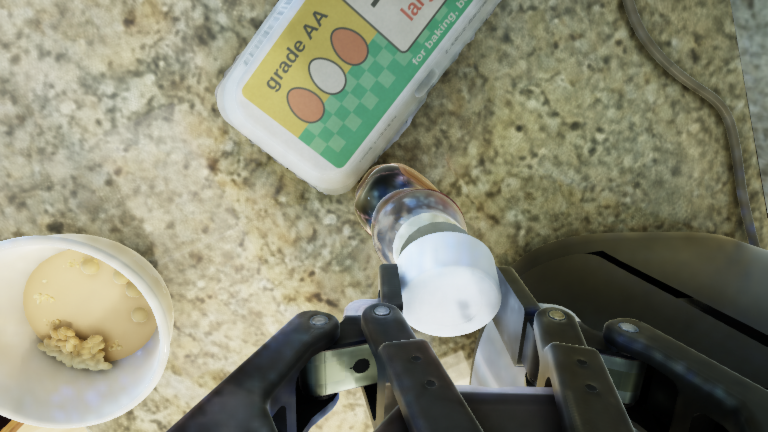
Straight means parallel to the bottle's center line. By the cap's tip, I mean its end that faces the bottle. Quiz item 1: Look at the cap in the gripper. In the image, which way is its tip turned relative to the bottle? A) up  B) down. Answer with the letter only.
A
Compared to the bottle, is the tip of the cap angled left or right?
Right.
